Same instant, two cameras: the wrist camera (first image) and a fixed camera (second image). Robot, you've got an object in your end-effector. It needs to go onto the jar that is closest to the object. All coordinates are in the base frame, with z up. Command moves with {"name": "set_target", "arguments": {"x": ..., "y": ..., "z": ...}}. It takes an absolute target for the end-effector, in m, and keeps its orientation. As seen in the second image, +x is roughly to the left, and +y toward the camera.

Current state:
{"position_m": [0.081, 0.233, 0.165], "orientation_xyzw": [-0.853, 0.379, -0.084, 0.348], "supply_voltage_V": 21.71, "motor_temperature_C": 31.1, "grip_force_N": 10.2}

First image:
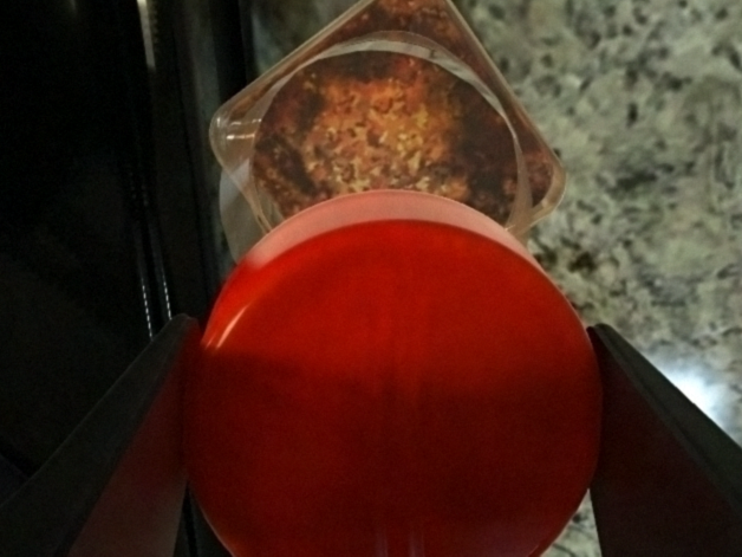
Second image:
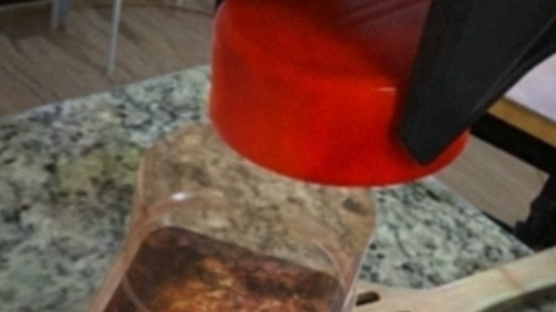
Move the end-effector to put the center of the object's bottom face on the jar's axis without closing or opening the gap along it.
{"name": "set_target", "arguments": {"x": 0.094, "y": 0.252, "z": 0.165}}

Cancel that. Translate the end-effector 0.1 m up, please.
{"name": "set_target", "arguments": {"x": 0.081, "y": 0.233, "z": 0.265}}
